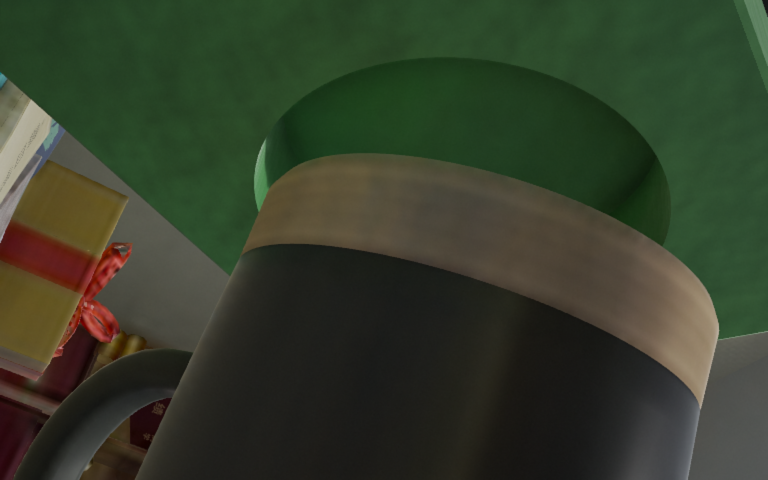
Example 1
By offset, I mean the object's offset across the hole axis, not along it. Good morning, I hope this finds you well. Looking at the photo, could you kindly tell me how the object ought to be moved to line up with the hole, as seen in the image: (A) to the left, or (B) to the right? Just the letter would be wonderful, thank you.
A
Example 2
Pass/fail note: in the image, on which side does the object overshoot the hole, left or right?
Right
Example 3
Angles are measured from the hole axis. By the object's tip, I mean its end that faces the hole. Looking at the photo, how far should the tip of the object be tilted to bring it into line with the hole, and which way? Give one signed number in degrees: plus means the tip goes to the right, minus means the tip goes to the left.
-11°
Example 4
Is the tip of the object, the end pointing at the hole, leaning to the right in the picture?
Yes
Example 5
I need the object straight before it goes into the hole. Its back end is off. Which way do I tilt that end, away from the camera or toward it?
Toward the camera.
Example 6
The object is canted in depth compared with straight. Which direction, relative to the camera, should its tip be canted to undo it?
Away from the camera
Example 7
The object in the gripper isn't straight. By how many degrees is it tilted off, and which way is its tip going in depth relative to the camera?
18°, tip toward the camera
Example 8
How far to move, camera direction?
12 mm away from the camera.
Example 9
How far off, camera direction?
12 mm too close to the camera.
